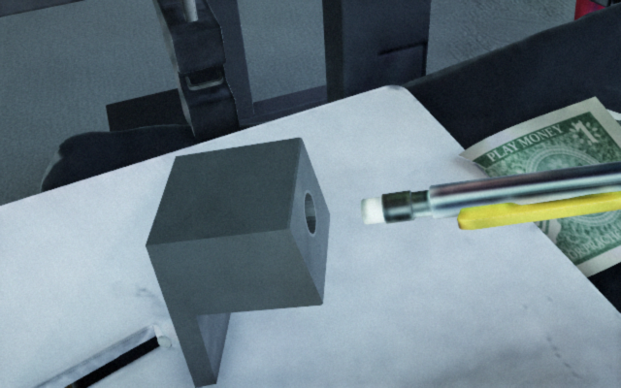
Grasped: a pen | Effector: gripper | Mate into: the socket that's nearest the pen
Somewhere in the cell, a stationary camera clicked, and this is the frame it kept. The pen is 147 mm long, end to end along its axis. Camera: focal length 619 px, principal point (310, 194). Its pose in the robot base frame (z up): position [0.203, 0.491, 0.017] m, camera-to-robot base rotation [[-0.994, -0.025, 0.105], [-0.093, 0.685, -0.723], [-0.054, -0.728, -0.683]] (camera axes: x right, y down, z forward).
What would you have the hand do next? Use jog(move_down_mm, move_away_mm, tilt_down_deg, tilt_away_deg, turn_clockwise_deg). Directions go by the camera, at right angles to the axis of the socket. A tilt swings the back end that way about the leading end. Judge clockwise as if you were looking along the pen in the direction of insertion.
jog(-1.2, -1.5, 1, 0, 0)
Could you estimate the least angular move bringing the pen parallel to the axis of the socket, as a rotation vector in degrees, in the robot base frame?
[0, -1, 0]
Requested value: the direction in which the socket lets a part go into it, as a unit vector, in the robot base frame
[0.98, 0.00, -0.21]
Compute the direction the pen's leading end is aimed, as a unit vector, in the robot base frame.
[0.98, 0.00, -0.22]
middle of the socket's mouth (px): (310, 213)
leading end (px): (362, 211)
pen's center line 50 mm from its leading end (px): (585, 183)
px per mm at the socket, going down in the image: 4.1
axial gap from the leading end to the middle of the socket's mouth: 12.6 mm
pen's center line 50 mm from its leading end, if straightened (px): (585, 185)
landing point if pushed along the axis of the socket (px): (312, 218)
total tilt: 0.6°
